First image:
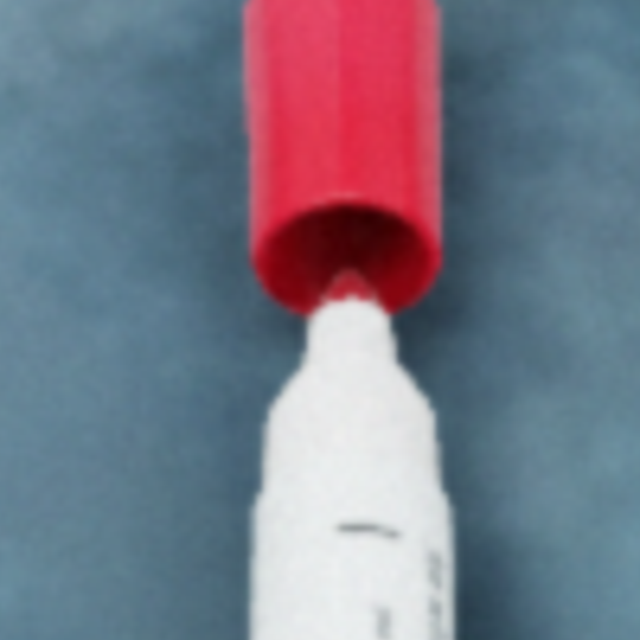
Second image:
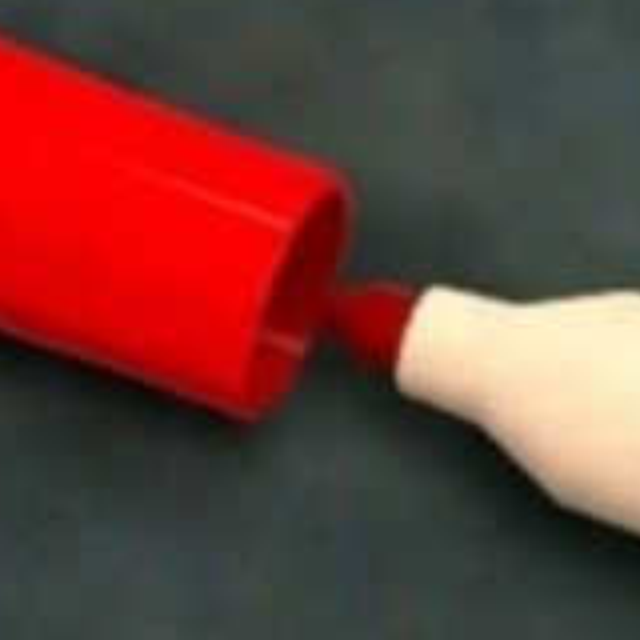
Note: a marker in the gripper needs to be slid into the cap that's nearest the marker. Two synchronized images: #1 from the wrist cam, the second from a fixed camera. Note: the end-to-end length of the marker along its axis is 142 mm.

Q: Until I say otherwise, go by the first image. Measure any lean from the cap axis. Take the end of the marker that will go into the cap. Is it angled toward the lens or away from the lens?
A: Away from the lens
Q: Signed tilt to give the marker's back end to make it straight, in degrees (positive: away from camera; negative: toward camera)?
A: +4°
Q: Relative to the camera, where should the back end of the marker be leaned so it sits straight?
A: Away from the camera
